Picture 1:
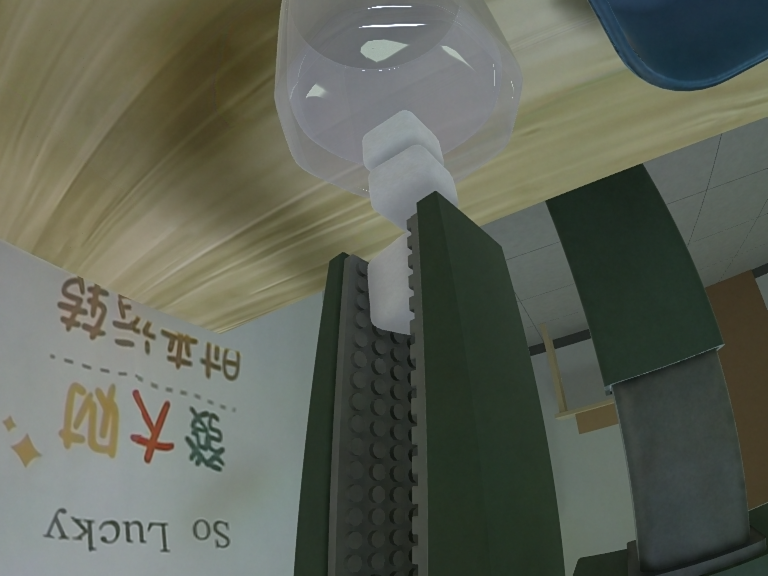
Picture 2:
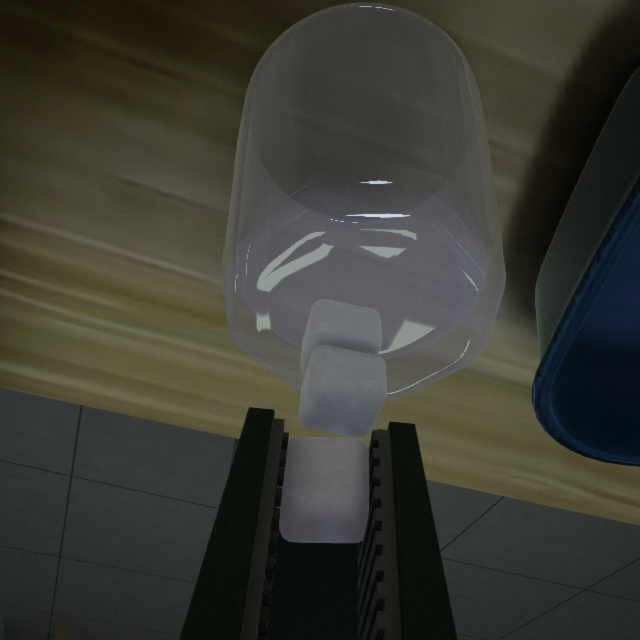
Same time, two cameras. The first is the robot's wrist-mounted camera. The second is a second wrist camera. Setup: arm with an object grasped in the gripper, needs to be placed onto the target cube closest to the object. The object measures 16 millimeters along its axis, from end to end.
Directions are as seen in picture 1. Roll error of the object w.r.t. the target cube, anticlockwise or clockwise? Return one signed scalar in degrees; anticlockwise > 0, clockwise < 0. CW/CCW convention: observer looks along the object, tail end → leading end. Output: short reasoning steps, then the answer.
Across its leading end, its midline runs from [384, 243] to [428, 258]
Matched to the target cube, that would run from [390, 239] to [422, 261]
So it's rolled about 17° anticlockwise
Answer: 17
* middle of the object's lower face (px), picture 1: [407, 251]
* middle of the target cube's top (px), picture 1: [417, 211]
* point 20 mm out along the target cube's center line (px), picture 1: [430, 290]
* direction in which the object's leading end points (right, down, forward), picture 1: [-0.08, -0.89, 0.45]
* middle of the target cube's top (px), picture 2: [341, 416]
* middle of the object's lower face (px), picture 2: [326, 451]
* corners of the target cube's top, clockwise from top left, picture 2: [313, 387], [387, 400], [366, 442], [298, 430]
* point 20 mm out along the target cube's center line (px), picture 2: [338, 505]
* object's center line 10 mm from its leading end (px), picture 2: [324, 498]
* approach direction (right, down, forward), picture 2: [0.05, -0.70, 0.71]
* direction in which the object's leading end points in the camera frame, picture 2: [0.06, -0.69, 0.72]
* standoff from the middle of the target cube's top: 10.1 mm
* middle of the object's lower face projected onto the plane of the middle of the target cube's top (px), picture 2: [328, 408]
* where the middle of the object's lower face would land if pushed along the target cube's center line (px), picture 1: [401, 213]
